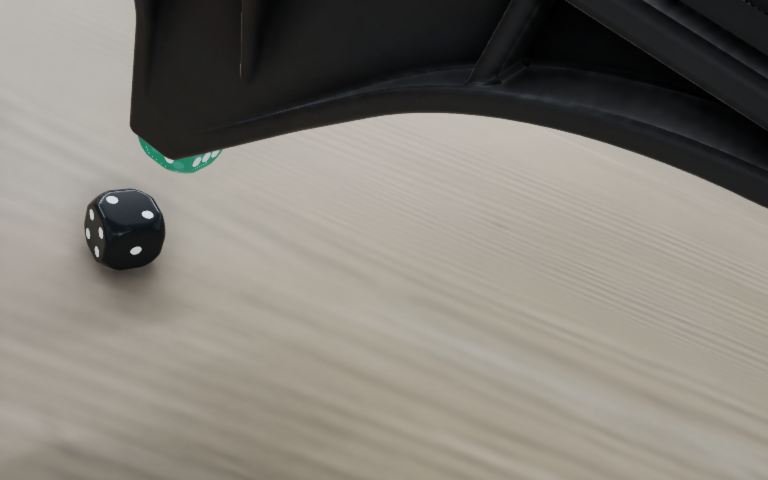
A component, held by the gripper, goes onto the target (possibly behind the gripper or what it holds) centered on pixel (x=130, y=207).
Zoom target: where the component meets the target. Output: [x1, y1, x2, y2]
[70, 110, 260, 300]
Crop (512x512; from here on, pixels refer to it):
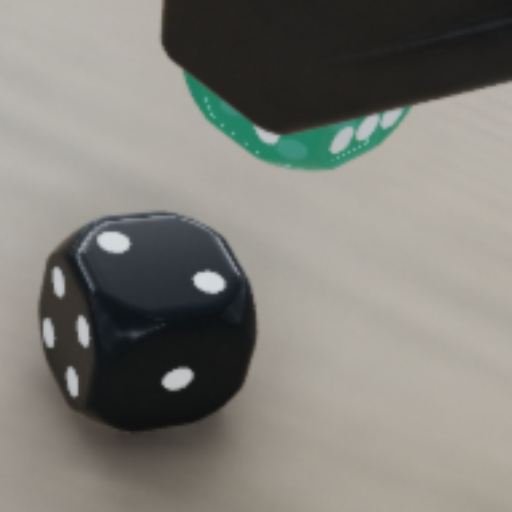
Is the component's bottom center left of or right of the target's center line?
right
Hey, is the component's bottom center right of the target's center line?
yes
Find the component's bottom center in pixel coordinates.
(289, 116)
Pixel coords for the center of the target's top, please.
(161, 261)
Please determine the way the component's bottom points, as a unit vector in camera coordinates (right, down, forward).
[-0.38, 0.69, 0.61]
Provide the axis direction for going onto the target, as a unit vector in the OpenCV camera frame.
[-0.38, 0.71, 0.60]
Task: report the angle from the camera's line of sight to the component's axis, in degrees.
52°
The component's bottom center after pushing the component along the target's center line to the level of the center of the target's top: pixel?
(247, 273)
